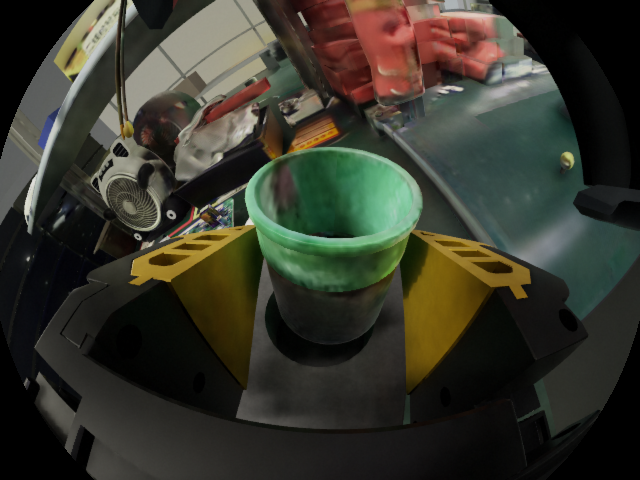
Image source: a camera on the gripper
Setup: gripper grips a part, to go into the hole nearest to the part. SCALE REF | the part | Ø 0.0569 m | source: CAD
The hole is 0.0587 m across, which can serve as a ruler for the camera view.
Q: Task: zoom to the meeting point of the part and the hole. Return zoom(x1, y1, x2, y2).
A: zoom(180, 90, 480, 390)
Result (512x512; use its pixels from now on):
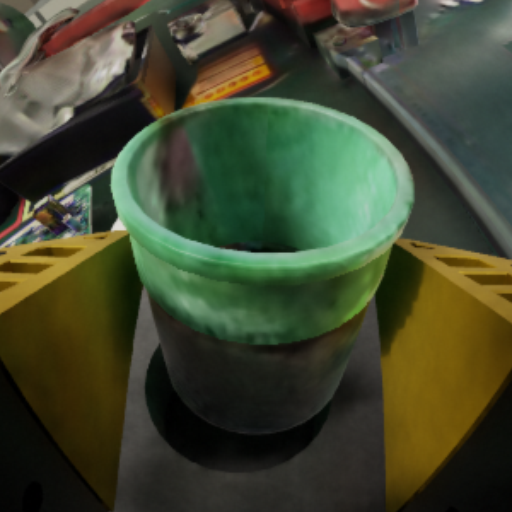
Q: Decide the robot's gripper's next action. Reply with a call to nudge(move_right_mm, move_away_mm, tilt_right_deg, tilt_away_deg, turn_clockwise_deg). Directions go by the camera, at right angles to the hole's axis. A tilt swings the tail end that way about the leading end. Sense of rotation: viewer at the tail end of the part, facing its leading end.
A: nudge(-4.9, -10.1, 0, 0, 0)
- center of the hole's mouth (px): (238, 380)
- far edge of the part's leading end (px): (256, 282)
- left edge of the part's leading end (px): (167, 347)
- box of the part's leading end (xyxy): [166, 283, 343, 435]
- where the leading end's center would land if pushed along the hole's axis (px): (255, 352)
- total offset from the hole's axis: 11 mm
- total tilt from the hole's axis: 0 degrees
